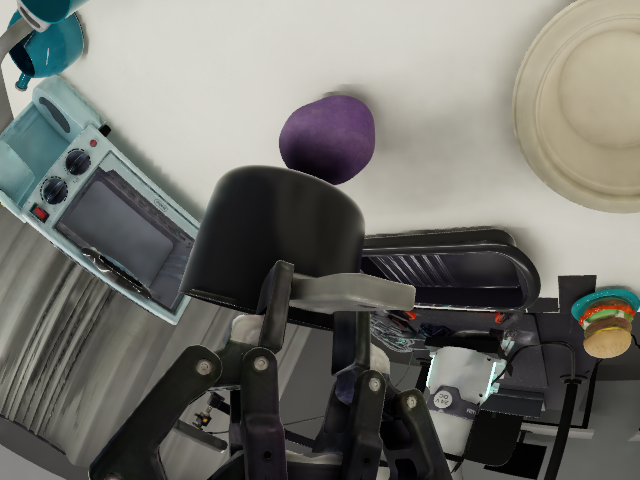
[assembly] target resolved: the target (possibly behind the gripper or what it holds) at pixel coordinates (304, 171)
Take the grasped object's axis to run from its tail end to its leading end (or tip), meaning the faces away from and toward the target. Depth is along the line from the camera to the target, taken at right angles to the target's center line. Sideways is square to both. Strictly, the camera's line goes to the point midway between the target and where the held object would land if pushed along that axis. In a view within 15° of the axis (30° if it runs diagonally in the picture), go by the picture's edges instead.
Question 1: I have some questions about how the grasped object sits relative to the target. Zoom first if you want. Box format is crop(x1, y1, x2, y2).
crop(190, 110, 400, 320)
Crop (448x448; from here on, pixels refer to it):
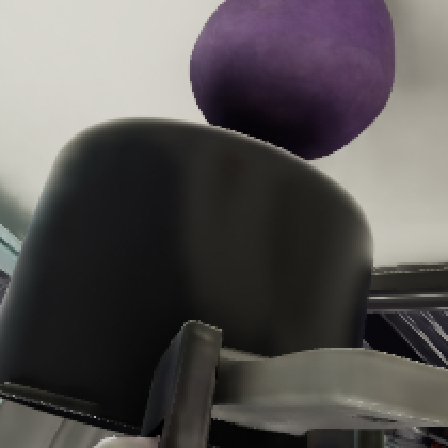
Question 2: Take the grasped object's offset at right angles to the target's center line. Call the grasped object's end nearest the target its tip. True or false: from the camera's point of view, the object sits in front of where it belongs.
False
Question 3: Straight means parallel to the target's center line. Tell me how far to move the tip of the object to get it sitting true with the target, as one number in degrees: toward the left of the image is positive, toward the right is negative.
-13°
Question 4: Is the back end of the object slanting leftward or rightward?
It slants rightward.
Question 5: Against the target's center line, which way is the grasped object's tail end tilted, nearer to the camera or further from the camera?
Further
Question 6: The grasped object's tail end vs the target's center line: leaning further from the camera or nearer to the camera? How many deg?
Further, 10°
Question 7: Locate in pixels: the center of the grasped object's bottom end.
[218, 184]
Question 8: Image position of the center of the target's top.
[244, 130]
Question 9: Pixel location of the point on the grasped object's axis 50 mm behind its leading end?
[176, 331]
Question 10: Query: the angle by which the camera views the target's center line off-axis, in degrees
55°
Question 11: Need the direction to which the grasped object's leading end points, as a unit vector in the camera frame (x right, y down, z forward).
[0.24, -0.94, 0.23]
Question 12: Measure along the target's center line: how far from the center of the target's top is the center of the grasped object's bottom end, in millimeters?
21.1 mm
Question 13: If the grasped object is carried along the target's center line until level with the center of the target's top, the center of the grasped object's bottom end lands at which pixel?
[245, 138]
